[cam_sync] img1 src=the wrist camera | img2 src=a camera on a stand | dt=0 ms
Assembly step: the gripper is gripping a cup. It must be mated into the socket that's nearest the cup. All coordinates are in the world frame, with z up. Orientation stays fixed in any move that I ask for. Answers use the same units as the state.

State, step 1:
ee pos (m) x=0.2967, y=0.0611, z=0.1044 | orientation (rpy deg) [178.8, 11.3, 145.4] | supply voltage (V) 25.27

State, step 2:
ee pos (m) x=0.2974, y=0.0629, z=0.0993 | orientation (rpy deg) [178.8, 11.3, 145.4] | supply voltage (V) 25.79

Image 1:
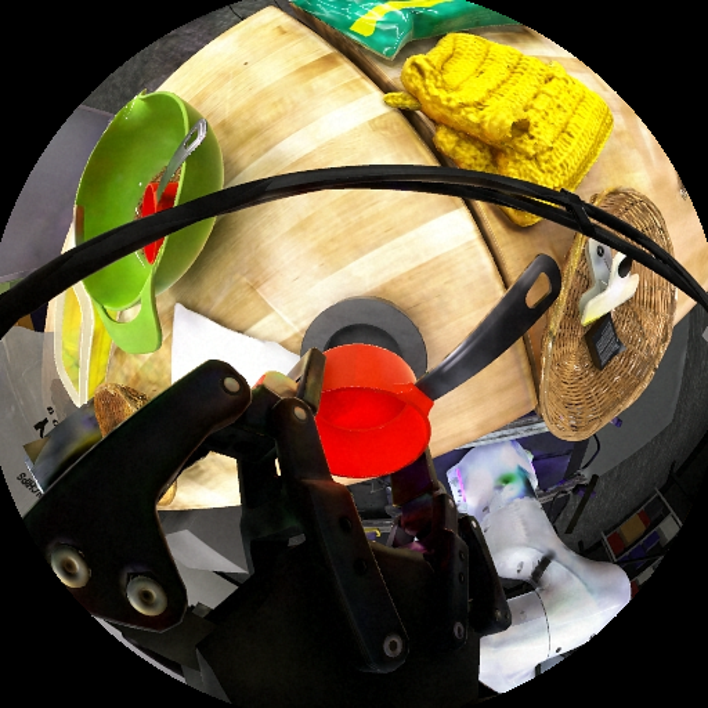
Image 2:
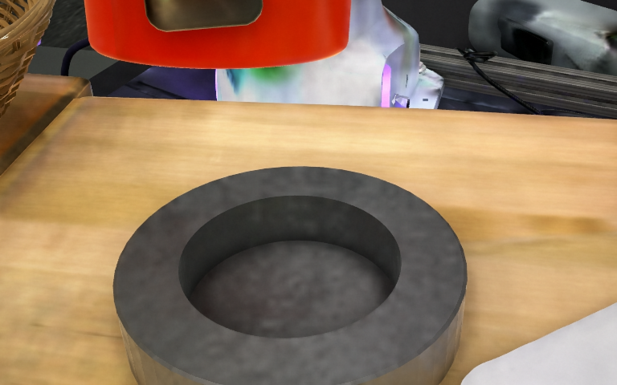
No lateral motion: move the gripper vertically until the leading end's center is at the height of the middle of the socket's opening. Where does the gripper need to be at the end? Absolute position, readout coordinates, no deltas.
x=0.2974, y=0.0629, z=0.0301

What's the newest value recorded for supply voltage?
25.79 V

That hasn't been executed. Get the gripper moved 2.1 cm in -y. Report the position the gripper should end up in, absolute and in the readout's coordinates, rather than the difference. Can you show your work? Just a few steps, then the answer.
Now at x=0.2974, y=0.0629, z=0.0993
Move by x=0.0000, y=-0.0210, z=0.0000
x: 0.2974 + 0.0000 = 0.2974
y: 0.0629 - 0.0210 = 0.0419
z: 0.0993 + 0.0000 = 0.0993
So: x=0.2974, y=0.0419, z=0.0993

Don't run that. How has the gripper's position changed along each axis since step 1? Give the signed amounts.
x=0.0007, y=0.0018, z=-0.0051
